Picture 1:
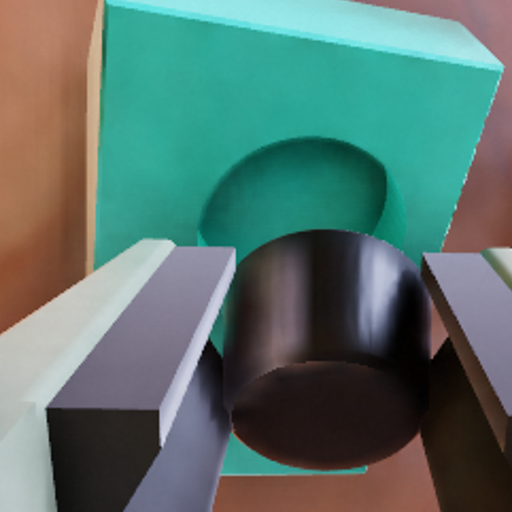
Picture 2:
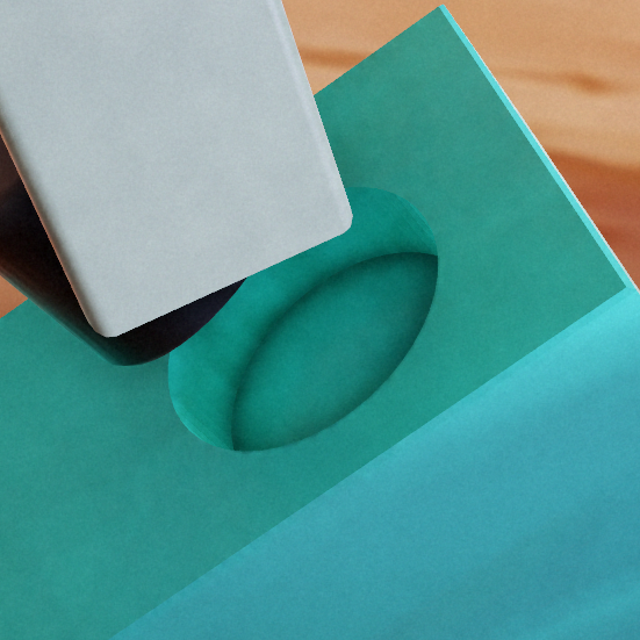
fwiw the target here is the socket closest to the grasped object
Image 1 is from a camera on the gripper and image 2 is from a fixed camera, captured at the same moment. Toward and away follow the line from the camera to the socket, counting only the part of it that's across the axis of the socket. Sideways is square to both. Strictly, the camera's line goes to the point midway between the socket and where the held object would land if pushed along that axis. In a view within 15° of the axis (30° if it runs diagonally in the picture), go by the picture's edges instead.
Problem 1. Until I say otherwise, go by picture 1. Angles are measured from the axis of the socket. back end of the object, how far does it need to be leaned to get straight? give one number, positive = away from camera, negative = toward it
-6°
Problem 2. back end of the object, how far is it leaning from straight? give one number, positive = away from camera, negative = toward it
+6°
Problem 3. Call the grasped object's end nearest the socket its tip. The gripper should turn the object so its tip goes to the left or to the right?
So the tip goes to the left.
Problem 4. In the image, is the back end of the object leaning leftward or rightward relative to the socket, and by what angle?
Leftward, 14°
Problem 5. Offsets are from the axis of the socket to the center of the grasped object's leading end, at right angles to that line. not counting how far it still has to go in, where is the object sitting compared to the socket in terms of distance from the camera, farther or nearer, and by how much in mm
farther, 2.1 mm
